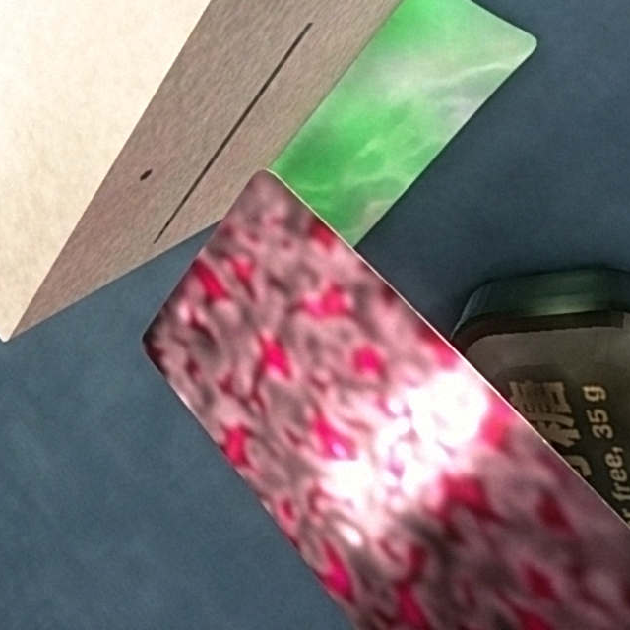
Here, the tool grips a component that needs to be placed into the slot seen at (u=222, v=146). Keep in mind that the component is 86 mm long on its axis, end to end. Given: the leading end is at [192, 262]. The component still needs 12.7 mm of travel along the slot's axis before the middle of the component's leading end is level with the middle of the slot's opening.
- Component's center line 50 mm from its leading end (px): [376, 476]
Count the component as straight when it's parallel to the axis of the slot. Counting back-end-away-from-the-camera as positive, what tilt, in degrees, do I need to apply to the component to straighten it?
5 degrees
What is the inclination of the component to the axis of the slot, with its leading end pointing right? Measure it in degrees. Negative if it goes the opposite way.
+1
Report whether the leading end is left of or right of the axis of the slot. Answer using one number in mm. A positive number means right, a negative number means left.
-20.3
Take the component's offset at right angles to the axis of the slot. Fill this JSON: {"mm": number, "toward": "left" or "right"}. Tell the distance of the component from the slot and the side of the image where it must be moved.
{"mm": 20.3, "toward": "right"}
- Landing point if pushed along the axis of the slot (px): [152, 217]
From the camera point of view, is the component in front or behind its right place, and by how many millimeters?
Behind, 3.2 mm
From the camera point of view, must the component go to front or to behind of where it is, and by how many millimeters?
To front, 3.2 mm
